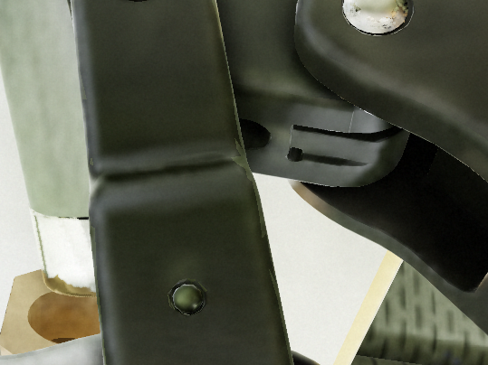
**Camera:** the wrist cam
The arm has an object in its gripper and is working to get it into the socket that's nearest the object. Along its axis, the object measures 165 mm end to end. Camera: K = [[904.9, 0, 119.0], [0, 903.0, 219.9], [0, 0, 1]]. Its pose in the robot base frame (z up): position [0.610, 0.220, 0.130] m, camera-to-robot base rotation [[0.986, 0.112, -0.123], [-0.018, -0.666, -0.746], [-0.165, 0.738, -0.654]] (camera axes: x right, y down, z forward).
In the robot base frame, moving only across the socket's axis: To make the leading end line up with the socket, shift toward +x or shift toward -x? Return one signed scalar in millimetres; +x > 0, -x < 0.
-1.3
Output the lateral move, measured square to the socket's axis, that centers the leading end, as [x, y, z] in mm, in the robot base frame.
[-1.3, 0.1, 4.4]
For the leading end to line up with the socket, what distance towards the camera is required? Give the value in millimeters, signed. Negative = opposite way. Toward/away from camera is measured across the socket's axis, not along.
4.2
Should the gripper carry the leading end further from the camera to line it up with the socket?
No
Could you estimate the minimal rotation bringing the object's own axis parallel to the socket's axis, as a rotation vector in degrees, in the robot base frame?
[12, -1, -12]
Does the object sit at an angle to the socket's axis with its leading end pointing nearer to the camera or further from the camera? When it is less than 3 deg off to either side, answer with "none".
Nearer
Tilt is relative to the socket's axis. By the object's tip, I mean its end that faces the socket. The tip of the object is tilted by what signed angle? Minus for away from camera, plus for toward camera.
+14°
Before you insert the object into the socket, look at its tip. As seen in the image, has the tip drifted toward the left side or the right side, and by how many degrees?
The right side, 10 degrees
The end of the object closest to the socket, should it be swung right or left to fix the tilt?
It should be swung left.
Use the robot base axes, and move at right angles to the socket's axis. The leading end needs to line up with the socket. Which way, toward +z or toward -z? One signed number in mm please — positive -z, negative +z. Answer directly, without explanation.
-4.4
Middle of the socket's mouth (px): (78, 318)
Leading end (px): (91, 283)
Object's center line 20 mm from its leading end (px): (74, 183)
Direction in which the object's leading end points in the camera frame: [0.12, 0.81, 0.57]
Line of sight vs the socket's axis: 35 deg
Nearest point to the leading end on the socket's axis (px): (78, 302)
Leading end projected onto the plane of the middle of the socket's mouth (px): (91, 299)
